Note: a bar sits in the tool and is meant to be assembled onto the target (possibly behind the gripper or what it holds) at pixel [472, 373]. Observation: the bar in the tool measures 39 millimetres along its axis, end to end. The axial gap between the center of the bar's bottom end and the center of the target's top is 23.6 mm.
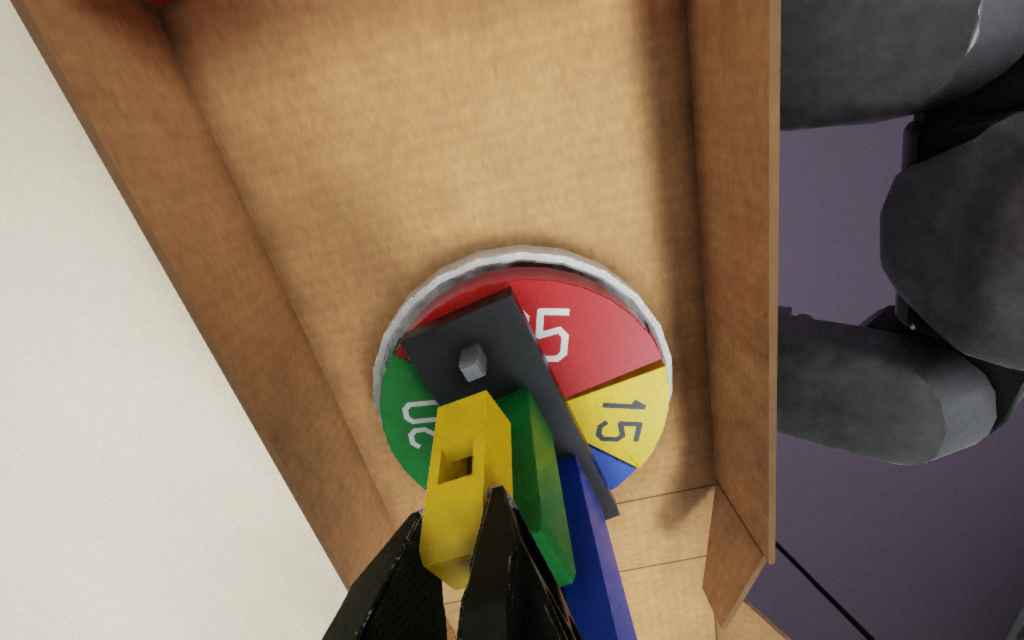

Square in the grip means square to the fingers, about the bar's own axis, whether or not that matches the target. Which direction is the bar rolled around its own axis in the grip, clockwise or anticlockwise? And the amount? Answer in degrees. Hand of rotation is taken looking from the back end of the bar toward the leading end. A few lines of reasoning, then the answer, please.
Across its leading end, its midline runs from (451, 423) to (499, 406)
Square in the fingers, that would run from (450, 422) to (499, 407)
So it's rolled about 2° anticlockwise
So: 2 deg anticlockwise
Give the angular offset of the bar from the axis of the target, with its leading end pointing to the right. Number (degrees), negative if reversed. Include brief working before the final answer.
Leading end at (474, 414)
30 mm back along its center line: (469, 527)
If it were straight, that would be at (468, 505)
The difference has a component of 3.0 px to the right
At about 4.99 px/mm, that's 3.0 / 4.99 = 0.6 mm
Its back end leans asin(0.6 / 30) = 1° that way, so its leading end points to the left
So: -1
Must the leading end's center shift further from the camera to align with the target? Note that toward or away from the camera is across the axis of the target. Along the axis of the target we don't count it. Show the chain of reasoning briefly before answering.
Leading end at (474, 414), target at (472, 373)
Gap along the axis ≈ 23.6 mm
Pushed straight on, it lands at (478, 368)
Its miss has a component of 5.1 px nearer to the camera
Scale that way ≈ 2.85 px/mm
Offset = 5.1 / 2.85 = 1.8 mm
So: yes
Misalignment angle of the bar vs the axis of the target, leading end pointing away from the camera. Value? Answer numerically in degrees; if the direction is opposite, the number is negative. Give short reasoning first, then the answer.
Leading end at (474, 414)
30 mm back along its center line: (469, 527)
If it were straight, that would be at (468, 505)
The difference has a component of 25.0 px further from the camera
At about 3.68 px/mm, that's 25.0 / 3.68 = 6.8 mm
Its back end leans asin(6.8 / 30) = 13° that way, so its leading end points nearer to the camera
So: -13
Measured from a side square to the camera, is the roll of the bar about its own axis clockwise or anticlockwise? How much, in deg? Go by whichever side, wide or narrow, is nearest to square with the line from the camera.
30 deg anticlockwise
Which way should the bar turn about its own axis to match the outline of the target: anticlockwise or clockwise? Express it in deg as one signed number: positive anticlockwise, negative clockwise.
-1
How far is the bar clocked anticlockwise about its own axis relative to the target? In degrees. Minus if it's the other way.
1
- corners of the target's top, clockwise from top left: (459, 369), (476, 362), (484, 377), (467, 384)
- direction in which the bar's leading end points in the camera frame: [-0.02, -0.61, 0.80]
